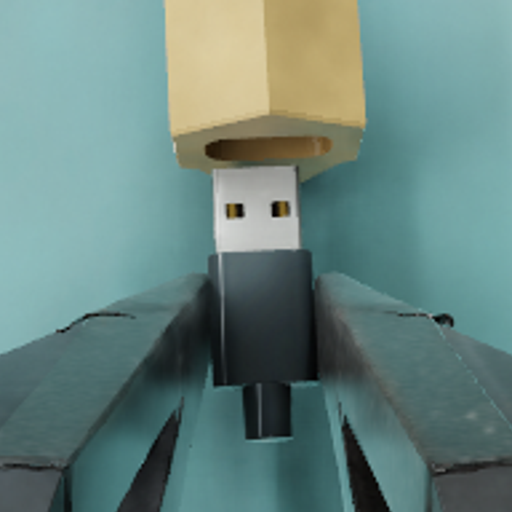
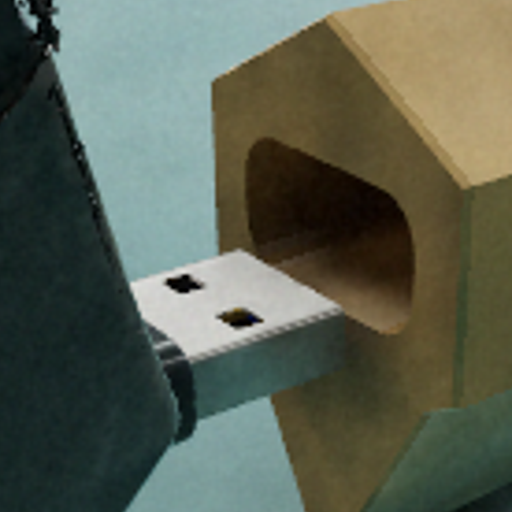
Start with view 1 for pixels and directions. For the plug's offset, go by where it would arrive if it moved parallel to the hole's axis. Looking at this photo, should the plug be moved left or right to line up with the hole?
It should be moved right.
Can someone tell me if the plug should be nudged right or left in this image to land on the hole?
It should be nudged right.
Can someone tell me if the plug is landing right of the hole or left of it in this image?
It's landing left of it.
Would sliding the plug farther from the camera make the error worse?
Yes
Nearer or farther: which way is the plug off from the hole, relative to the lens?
Farther
